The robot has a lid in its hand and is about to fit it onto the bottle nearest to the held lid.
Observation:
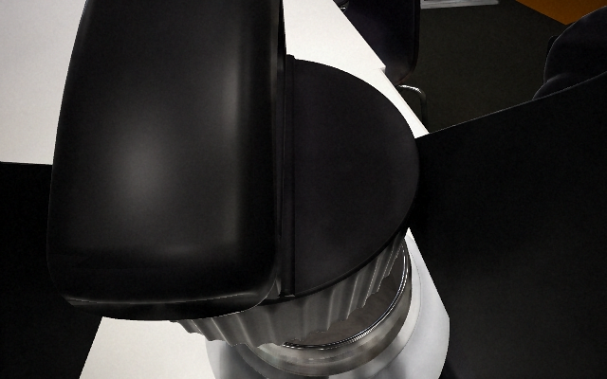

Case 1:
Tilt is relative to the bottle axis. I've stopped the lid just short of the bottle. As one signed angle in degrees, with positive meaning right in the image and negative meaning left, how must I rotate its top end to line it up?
-4°
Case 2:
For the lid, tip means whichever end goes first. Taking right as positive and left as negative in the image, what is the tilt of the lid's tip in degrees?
-4°
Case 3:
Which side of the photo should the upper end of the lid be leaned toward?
The left.
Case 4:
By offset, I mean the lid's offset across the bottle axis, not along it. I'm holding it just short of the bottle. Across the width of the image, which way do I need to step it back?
To the right.
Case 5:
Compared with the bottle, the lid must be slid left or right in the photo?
Right
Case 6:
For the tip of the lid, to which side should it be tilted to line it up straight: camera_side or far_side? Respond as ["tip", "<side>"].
["tip", "camera_side"]
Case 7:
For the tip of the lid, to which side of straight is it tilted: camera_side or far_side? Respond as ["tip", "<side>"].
["tip", "far_side"]
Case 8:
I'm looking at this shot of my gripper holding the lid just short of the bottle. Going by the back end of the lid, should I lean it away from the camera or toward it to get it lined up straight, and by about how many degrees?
Away from the camera, 3°
